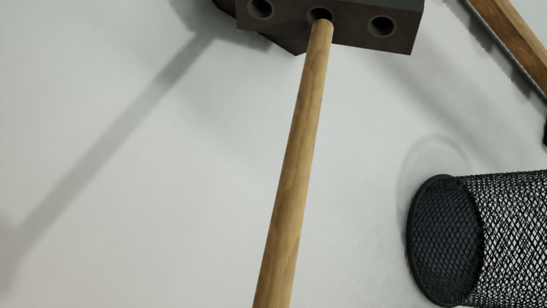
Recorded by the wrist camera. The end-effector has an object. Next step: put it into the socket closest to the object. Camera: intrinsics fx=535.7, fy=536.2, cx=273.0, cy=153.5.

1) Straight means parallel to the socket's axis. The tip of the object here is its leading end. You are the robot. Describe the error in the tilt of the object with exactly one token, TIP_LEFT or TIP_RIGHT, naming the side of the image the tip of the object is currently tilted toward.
TIP_LEFT
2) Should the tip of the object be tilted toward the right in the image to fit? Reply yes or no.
yes
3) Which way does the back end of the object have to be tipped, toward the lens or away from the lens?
Away from the lens
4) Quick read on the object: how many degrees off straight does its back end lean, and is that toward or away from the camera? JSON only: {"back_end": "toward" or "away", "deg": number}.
{"back_end": "toward", "deg": 10}
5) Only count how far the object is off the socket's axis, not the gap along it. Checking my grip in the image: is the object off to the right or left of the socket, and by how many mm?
Right, 1.8 mm
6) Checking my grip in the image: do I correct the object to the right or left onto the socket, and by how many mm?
Left, 1.8 mm
